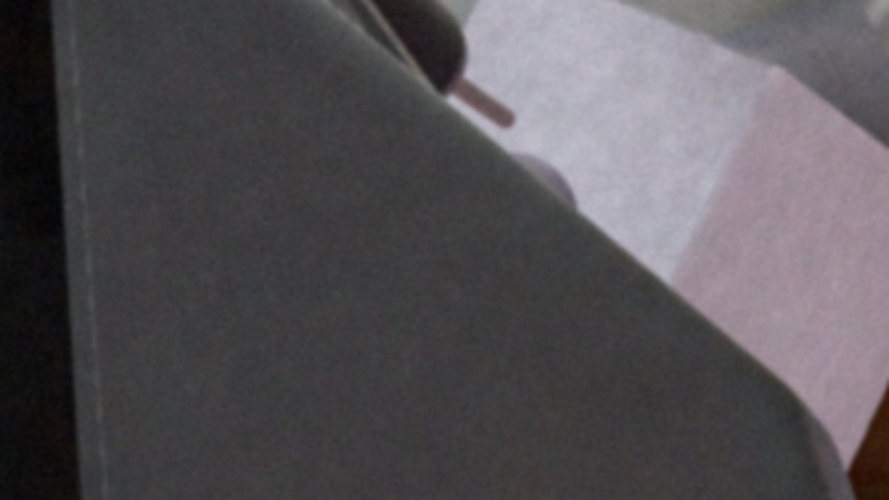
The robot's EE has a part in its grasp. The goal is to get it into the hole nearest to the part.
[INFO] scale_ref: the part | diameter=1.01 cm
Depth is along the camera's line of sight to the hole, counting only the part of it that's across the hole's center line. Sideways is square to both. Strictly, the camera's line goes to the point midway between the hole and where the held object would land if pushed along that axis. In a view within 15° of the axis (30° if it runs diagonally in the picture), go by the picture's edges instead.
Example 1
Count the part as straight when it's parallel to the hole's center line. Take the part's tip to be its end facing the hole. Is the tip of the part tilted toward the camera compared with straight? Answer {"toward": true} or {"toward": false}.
{"toward": true}

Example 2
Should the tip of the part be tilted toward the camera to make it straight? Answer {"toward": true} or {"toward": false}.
{"toward": false}

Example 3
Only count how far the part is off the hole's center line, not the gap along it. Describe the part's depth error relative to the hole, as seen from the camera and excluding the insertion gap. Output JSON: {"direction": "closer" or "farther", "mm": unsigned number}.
{"direction": "closer", "mm": 6.2}

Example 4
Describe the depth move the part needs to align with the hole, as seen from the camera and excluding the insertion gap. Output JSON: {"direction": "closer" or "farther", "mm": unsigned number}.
{"direction": "farther", "mm": 6.2}

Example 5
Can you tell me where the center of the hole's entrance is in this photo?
[507, 228]

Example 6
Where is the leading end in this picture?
[515, 125]

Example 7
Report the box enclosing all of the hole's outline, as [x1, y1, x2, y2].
[438, 152, 579, 305]

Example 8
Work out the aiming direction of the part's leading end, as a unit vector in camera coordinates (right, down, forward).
[0.50, 0.37, 0.78]

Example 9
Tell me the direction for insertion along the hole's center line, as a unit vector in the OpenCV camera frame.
[0.48, 0.31, 0.82]

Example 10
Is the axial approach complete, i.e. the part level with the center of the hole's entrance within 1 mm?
No

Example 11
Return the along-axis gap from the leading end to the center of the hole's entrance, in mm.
17.9 mm

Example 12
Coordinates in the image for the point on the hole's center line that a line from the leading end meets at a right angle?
[397, 174]

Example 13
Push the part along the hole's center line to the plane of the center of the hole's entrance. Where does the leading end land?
[618, 183]
